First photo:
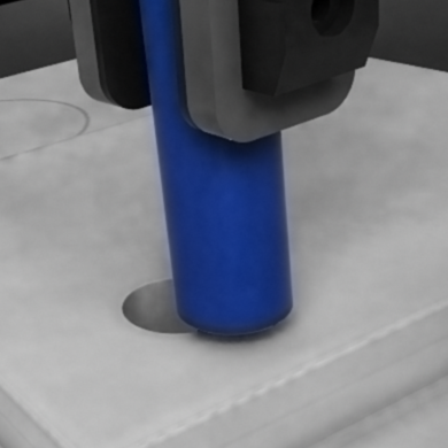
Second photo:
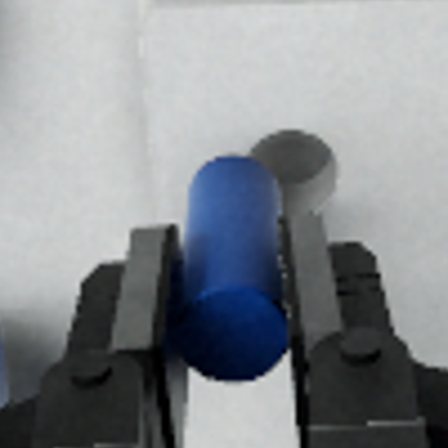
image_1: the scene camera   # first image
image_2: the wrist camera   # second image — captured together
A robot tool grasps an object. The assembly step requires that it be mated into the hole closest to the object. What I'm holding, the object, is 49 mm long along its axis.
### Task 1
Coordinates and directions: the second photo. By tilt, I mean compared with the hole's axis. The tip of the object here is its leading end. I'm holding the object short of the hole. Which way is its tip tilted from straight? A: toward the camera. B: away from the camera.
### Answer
B
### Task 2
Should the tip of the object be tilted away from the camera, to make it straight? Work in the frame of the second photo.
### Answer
No
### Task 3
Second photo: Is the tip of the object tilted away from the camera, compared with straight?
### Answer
Yes
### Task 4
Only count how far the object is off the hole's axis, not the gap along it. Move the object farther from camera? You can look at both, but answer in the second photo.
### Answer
No
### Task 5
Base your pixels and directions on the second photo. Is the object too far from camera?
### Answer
Yes
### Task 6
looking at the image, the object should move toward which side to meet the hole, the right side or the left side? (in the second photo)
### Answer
the right side
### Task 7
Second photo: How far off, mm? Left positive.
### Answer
10.1 mm
